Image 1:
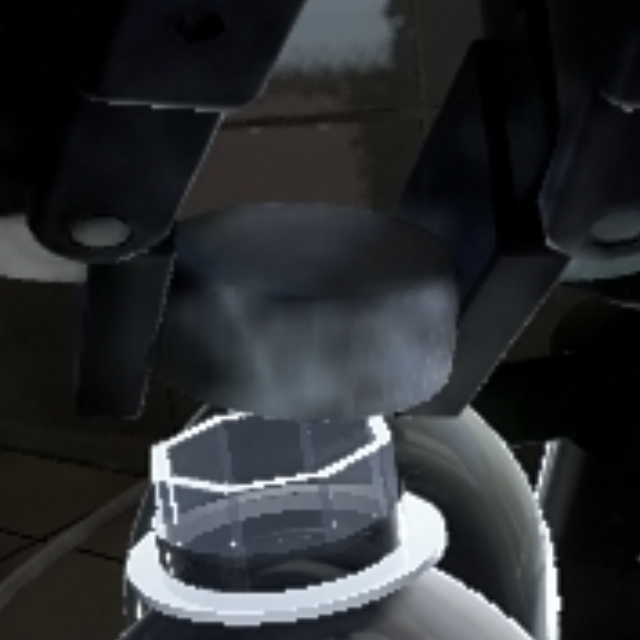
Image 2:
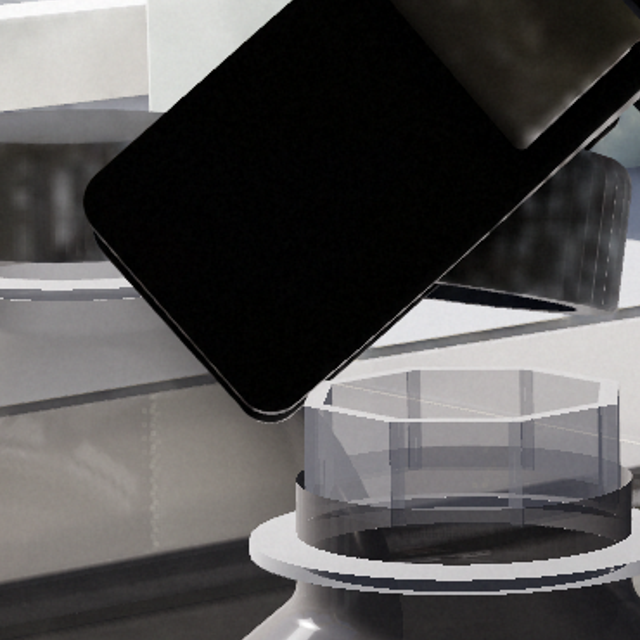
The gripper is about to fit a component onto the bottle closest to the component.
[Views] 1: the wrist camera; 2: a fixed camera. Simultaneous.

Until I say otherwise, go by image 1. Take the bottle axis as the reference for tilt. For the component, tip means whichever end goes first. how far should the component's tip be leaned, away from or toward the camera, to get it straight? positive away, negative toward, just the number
-7°

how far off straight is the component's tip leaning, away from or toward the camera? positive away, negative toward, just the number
+7°

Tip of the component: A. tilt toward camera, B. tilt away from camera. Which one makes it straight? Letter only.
A

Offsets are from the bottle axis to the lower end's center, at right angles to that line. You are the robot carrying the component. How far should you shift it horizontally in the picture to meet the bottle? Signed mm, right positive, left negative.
-3.6 mm

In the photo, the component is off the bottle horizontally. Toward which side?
The right side

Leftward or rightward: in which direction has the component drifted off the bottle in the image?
Rightward

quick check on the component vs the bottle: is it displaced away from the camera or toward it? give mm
away from the camera, 3.6 mm

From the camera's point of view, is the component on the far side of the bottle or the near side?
The far side

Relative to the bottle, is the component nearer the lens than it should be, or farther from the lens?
Farther

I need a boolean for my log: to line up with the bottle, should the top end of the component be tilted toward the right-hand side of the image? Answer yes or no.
no

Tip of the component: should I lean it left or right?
Right.
